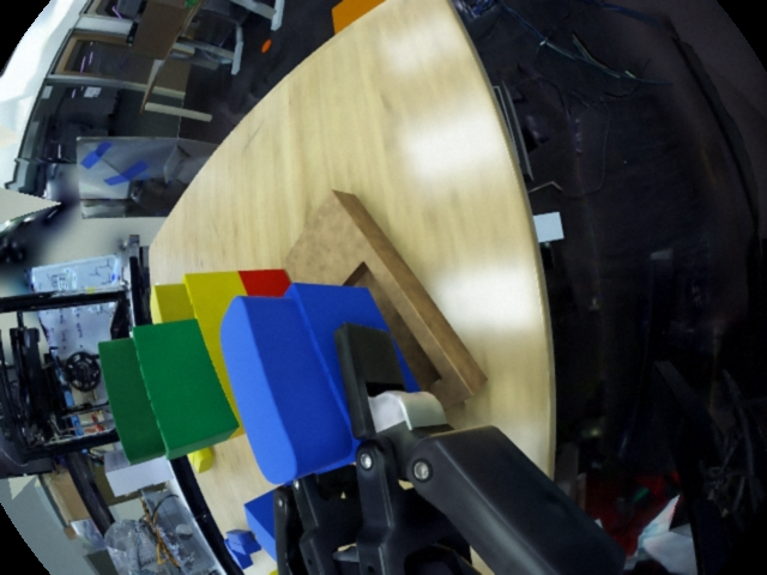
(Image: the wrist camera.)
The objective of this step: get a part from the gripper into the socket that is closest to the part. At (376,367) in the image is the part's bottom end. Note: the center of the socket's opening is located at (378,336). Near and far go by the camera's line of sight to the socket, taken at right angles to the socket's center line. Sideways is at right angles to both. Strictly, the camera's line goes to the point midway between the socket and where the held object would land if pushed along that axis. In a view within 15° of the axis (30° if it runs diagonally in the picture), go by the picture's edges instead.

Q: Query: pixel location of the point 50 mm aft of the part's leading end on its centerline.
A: (271,387)
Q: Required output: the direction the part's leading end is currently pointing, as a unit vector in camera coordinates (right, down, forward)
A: [0.65, 0.05, 0.76]
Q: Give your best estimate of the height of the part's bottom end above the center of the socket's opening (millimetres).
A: 12.6 mm
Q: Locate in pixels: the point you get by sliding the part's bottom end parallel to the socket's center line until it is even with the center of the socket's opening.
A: (392,360)
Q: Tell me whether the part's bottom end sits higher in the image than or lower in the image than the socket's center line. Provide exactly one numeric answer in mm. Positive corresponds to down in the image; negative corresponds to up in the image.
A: 12.7
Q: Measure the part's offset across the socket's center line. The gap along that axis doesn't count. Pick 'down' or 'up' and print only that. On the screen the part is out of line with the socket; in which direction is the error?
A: down
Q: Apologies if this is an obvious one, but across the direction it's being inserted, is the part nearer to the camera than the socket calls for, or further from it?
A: nearer
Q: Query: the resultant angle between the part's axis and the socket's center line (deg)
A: 8 degrees
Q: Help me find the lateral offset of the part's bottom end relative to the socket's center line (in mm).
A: 13.0 mm
